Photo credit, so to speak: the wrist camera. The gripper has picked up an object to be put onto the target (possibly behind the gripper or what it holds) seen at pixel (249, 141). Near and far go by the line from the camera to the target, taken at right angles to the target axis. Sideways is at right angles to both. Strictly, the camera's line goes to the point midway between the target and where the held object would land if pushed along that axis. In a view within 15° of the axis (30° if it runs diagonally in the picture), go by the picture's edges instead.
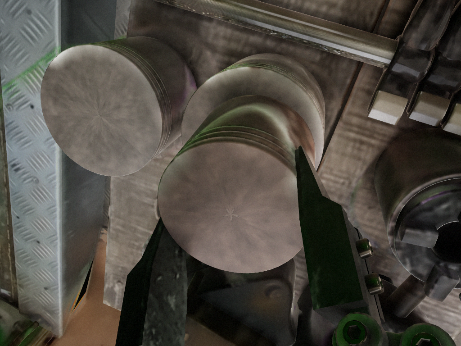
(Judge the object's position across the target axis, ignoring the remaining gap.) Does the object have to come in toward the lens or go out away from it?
out
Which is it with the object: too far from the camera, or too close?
Too close to the camera, 4.8 mm.
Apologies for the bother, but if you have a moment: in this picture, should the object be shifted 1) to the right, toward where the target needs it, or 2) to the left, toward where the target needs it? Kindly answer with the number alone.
2
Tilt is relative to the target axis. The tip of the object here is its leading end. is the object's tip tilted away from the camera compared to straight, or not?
no
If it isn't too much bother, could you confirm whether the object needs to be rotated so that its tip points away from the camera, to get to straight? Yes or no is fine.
Yes
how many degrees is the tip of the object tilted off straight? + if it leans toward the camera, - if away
+4°
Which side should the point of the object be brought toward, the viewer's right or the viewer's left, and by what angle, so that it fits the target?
The viewer's right, 3°
